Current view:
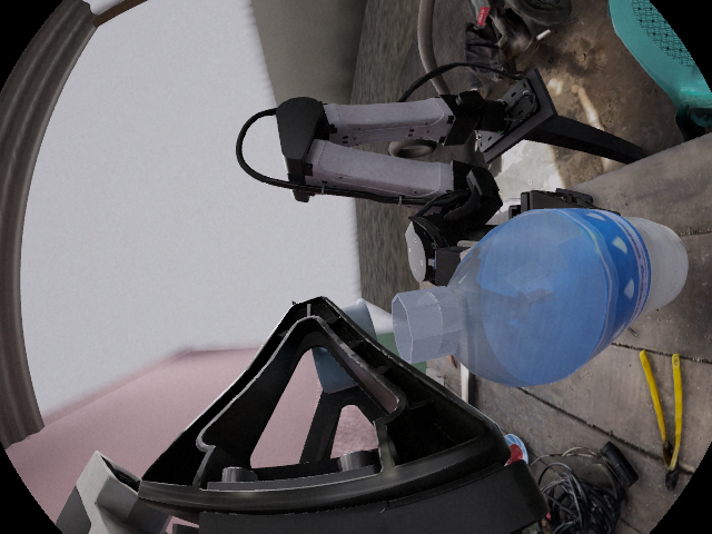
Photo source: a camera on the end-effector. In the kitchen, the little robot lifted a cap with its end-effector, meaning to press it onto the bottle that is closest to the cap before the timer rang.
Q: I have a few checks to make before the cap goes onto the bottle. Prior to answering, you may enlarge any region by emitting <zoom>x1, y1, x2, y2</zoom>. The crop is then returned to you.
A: <zoom>290, 280, 460, 450</zoom>
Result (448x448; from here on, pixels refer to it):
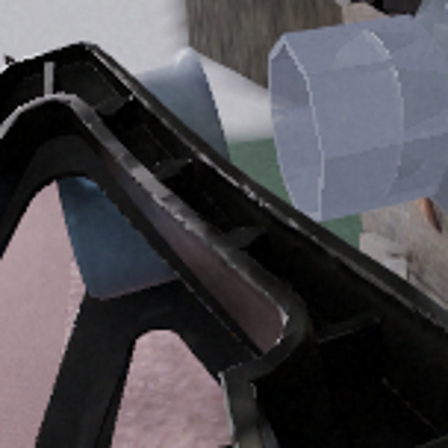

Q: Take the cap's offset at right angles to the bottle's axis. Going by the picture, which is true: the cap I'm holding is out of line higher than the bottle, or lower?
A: lower

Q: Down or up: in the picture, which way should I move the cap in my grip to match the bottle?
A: up

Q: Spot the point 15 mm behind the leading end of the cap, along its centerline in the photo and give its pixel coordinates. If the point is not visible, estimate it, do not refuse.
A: (111, 182)

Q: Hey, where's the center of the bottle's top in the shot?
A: (292, 131)

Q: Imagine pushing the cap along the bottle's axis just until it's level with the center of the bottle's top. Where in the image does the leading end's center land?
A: (291, 147)

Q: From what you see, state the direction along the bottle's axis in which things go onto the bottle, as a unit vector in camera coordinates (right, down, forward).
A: [0.99, -0.11, 0.11]

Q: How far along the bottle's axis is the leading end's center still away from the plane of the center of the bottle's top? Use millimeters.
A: 11 mm

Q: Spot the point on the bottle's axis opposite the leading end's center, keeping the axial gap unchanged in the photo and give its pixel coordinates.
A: (213, 143)

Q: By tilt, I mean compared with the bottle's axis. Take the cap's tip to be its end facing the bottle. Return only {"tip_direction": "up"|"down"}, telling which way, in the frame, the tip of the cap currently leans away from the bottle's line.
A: {"tip_direction": "up"}

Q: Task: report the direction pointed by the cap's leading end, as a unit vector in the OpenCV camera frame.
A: [0.97, -0.20, 0.12]

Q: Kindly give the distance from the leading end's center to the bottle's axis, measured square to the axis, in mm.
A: 3

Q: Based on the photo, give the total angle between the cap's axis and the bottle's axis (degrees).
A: 5
